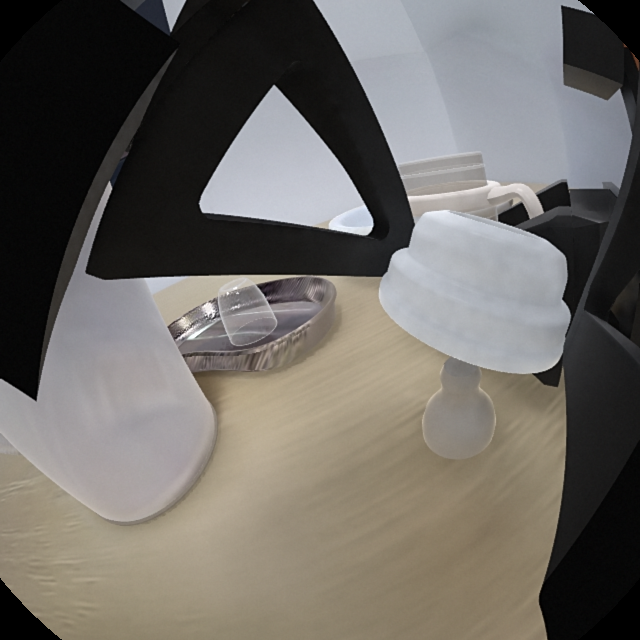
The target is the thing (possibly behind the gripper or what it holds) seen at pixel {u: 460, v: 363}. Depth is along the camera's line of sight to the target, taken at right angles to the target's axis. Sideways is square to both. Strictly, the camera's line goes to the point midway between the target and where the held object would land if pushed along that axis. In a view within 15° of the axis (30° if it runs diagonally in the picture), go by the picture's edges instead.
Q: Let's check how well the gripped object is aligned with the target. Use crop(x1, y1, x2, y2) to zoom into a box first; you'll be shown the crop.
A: crop(330, 200, 620, 490)
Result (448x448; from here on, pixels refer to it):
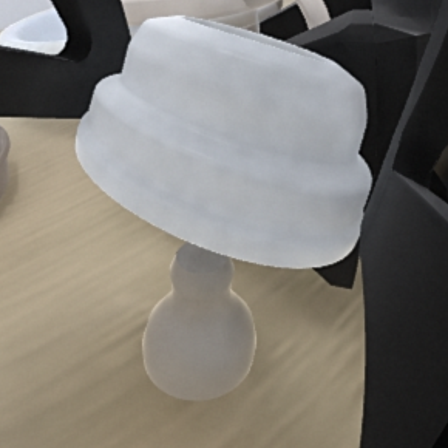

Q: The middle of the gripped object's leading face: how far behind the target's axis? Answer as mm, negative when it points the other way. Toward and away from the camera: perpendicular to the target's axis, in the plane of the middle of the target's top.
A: 4.8

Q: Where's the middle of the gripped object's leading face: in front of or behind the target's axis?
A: Behind

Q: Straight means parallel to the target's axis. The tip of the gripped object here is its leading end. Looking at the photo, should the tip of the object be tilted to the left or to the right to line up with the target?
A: To the right.

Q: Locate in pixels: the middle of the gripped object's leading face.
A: (221, 175)

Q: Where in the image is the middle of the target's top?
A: (201, 252)

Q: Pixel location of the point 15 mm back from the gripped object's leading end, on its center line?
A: (246, 90)

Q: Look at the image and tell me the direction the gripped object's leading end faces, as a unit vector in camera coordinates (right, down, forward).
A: [-0.08, 0.87, 0.48]

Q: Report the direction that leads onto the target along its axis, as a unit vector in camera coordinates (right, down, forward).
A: [0.29, 0.85, 0.44]

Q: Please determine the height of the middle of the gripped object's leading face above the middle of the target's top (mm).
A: 12.8

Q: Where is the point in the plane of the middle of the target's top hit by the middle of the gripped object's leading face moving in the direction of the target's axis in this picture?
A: (221, 235)
